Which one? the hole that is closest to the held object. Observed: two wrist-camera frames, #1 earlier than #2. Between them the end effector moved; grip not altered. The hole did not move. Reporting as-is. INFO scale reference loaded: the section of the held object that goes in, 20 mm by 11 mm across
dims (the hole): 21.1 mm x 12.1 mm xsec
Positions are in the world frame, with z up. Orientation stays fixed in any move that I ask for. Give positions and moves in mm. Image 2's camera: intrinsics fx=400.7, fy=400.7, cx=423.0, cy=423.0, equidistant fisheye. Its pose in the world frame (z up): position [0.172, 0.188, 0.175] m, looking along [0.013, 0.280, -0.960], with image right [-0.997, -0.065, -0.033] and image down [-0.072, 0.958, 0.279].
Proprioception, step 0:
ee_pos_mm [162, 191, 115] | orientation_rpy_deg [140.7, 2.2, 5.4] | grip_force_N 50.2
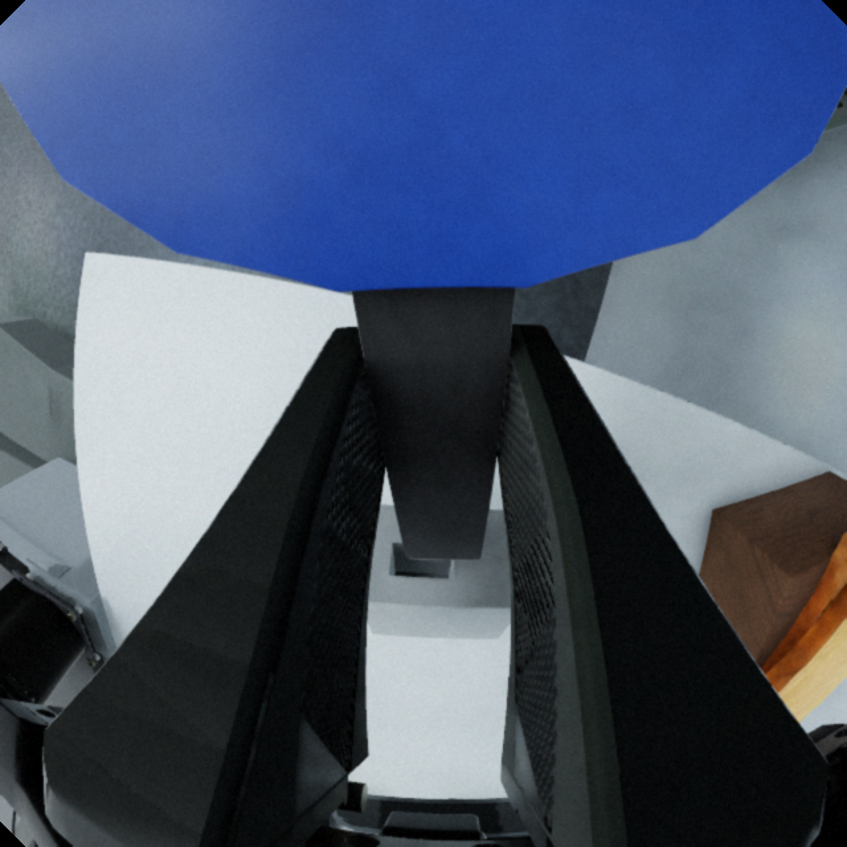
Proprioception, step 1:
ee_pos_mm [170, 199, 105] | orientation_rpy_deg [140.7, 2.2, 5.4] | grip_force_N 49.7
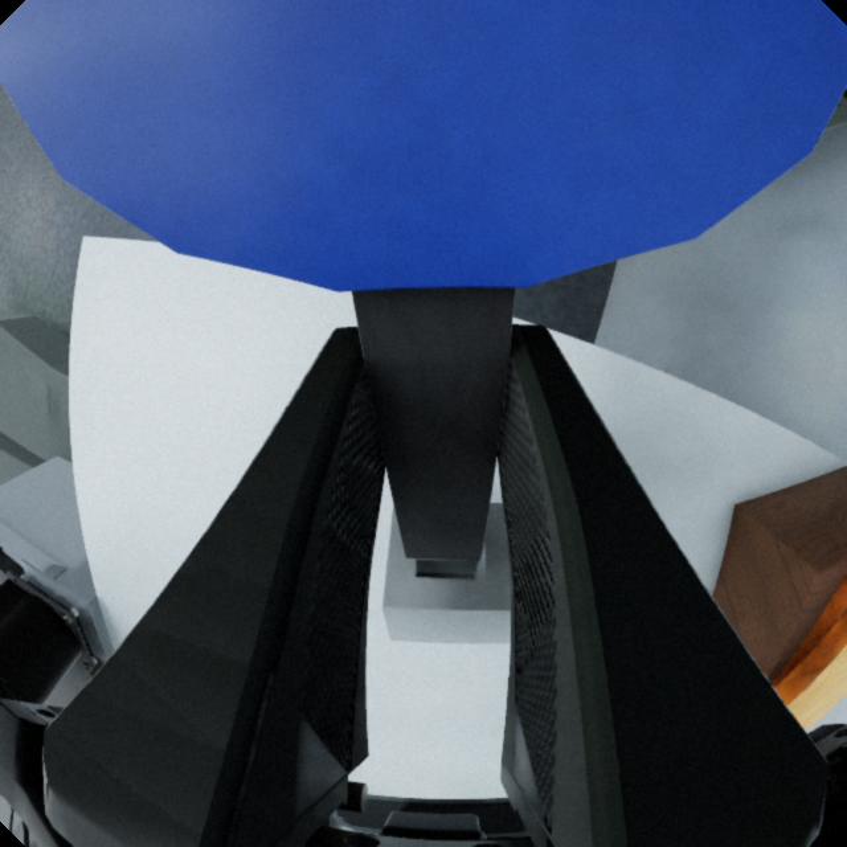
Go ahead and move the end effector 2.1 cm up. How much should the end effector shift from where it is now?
[0, 0, 21]

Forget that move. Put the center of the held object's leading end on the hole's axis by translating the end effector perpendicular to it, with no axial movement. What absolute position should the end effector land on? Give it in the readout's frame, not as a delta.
[168, 199, 105]

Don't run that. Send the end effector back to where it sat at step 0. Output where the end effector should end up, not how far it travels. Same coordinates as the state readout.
[162, 191, 115]
